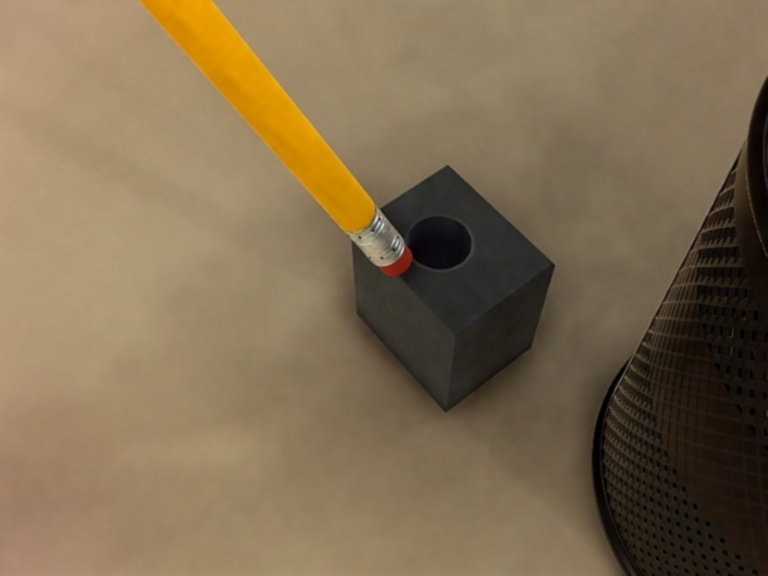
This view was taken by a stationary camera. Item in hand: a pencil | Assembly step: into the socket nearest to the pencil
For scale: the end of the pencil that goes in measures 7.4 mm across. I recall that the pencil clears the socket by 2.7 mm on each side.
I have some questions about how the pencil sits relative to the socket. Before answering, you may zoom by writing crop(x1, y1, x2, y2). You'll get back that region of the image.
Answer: crop(280, 150, 530, 400)
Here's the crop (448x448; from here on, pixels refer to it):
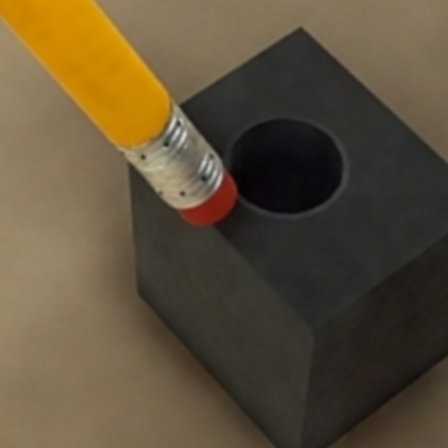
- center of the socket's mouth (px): (285, 165)
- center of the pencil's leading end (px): (210, 200)
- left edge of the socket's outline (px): (227, 163)
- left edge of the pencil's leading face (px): (182, 206)
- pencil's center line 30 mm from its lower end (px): (72, 38)
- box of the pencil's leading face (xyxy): [182, 174, 238, 227]
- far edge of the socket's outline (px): (287, 118)
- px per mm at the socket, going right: 9.0
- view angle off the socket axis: 34°
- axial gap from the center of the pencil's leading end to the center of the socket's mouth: 3.1 mm
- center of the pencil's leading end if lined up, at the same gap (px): (287, 149)
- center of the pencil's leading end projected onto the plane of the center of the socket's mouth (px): (210, 216)
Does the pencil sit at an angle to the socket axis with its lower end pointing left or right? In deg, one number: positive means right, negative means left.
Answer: 25
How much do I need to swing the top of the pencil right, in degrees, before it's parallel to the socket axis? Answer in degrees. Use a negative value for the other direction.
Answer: 25
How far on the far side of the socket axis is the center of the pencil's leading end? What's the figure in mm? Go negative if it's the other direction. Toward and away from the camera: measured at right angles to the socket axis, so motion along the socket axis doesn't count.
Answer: -7.2
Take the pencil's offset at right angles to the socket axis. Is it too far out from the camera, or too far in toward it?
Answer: Too far in toward the camera, 7.2 mm.
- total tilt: 25°
